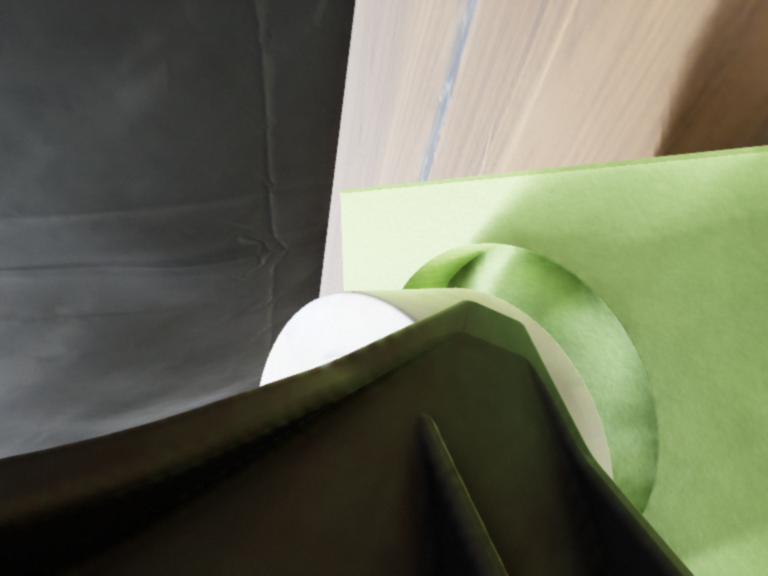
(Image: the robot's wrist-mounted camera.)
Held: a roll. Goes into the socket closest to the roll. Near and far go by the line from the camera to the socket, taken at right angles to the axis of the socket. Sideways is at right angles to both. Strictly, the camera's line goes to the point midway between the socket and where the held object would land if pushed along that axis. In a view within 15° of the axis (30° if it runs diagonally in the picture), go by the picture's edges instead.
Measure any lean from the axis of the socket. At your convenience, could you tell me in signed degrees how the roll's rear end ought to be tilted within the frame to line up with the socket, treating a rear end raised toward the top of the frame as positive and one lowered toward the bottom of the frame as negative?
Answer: -4°
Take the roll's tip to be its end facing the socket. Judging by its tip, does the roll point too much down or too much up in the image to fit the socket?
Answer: down
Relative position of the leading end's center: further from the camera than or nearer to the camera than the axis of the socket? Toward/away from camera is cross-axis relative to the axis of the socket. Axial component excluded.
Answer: Further
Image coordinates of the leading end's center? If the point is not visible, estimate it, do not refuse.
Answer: [457, 450]
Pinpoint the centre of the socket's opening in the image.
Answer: [490, 405]
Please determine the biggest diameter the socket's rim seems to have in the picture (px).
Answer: 344 px
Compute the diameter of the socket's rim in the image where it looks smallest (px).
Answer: 261 px
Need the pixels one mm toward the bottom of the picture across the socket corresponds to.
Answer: 5.0
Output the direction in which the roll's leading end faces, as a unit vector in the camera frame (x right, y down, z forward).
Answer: [0.75, -0.02, 0.66]
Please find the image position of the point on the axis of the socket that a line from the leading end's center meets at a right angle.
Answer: [468, 414]
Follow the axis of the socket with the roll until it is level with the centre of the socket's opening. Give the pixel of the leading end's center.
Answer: [479, 441]
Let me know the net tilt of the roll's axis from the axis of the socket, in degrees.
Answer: 4°
